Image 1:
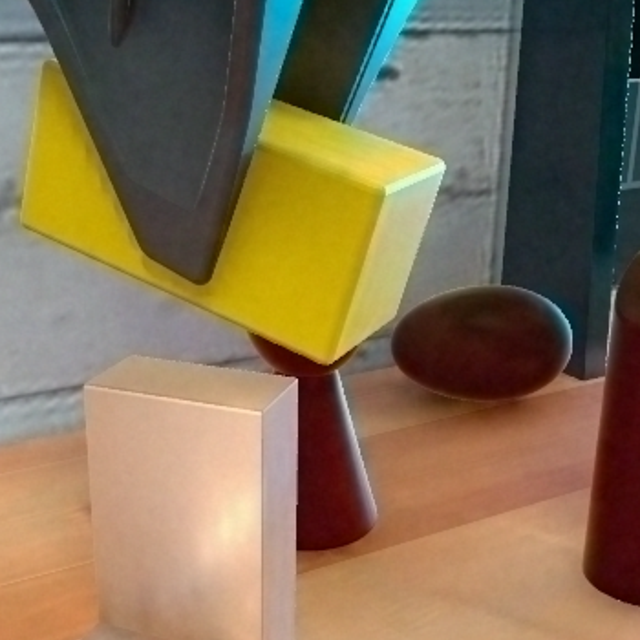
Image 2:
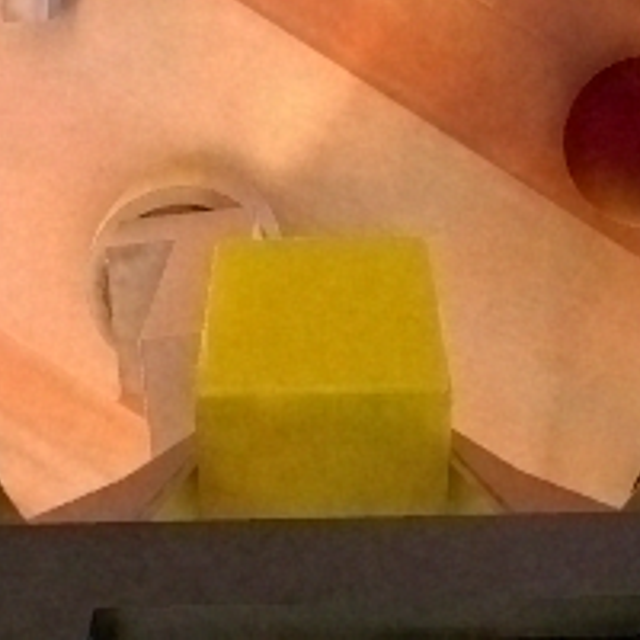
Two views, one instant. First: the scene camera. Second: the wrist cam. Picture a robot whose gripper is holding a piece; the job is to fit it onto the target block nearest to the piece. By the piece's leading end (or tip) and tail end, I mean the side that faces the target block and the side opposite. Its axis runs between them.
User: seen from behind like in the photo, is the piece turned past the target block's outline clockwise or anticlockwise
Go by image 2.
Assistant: clockwise
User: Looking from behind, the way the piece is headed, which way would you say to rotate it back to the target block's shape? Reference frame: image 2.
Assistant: Counterclockwise.
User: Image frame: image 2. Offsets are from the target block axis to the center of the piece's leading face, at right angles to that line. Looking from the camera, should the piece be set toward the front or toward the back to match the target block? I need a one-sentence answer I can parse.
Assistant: It should be set toward the back.
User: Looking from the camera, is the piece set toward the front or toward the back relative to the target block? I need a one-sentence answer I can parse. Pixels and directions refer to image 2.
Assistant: It is set toward the front.
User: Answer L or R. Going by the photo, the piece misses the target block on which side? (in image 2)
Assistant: R
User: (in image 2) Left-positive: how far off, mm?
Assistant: -18.7 mm
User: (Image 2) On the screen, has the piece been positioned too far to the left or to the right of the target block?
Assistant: It has been positioned too far to the right.
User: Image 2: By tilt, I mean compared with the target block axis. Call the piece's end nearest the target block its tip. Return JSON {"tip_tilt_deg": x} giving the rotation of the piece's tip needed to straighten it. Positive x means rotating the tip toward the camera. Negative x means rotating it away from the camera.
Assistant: {"tip_tilt_deg": -16}
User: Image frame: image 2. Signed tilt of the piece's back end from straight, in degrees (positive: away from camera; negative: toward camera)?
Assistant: +16°
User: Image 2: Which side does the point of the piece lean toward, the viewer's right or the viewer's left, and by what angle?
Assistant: The viewer's left, 2°
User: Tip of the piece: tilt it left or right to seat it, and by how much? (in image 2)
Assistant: Right by 2°
